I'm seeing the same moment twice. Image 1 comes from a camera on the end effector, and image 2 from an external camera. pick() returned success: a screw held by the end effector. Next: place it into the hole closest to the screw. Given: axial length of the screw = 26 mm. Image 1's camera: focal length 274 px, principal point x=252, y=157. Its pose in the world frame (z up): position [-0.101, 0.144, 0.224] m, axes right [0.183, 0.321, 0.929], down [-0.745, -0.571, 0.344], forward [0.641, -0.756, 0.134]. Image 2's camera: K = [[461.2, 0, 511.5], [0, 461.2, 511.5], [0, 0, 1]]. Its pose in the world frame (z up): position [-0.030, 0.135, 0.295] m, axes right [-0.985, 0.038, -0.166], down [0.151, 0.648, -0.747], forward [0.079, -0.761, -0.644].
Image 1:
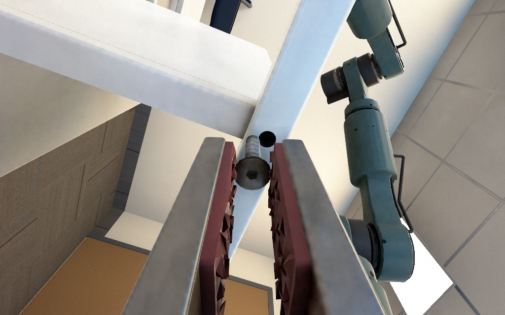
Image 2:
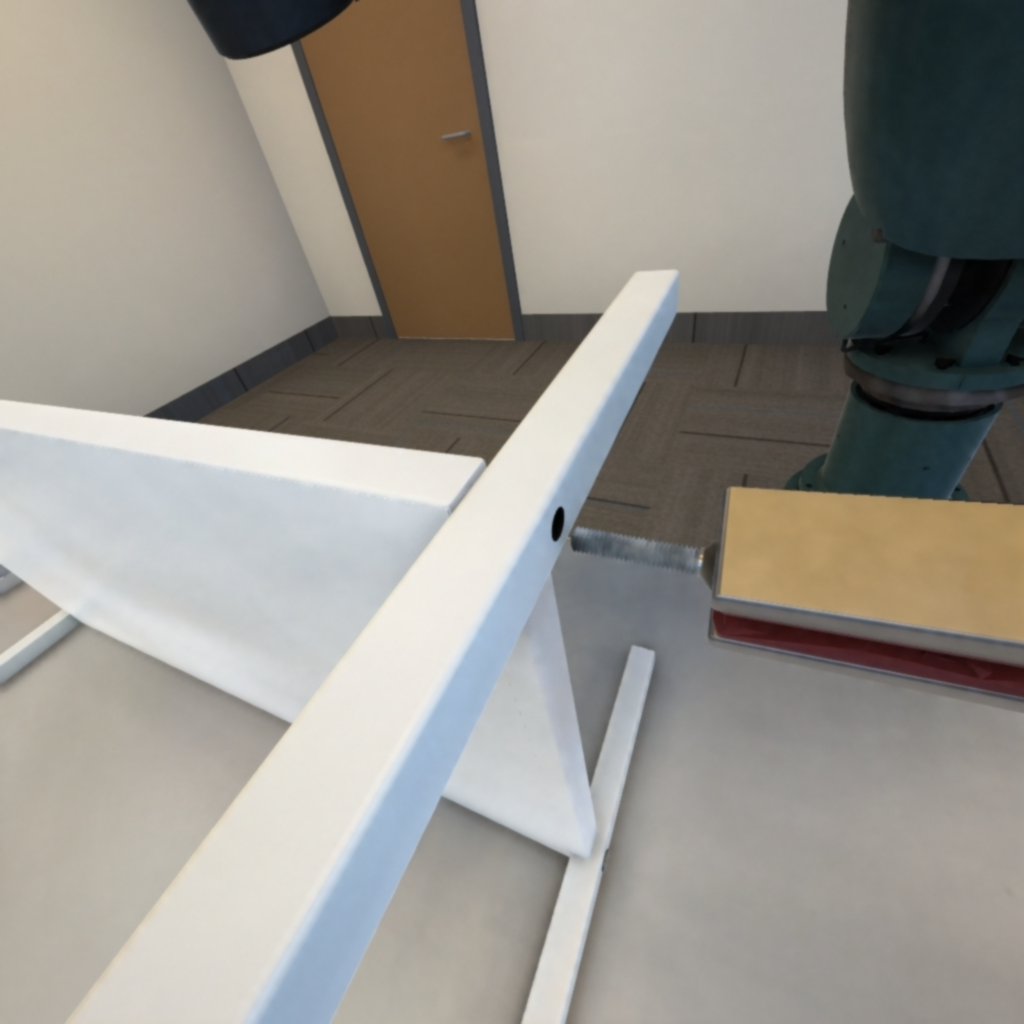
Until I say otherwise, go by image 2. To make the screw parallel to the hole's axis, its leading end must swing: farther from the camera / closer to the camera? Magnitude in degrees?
1° closer

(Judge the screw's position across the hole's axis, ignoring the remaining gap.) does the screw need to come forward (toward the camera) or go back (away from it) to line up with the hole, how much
forward, 5 mm

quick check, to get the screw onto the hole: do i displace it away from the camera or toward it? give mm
toward the camera, 5 mm
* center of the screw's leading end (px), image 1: x=252, y=140
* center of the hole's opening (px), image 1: x=267, y=139
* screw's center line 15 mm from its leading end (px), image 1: x=252, y=158
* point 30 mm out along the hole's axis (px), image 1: x=270, y=179
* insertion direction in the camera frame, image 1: [0.02, -0.41, 0.91]
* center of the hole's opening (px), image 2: x=558, y=524
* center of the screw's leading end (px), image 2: x=573, y=538
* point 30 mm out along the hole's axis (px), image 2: x=744, y=556
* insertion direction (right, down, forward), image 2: [-0.90, -0.15, 0.41]
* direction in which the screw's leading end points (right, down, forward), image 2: [-0.89, -0.15, 0.42]
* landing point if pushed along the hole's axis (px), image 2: x=563, y=536
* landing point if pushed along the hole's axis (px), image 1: x=252, y=138

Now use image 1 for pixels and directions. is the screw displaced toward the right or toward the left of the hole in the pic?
toward the left

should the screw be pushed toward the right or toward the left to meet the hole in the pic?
toward the right
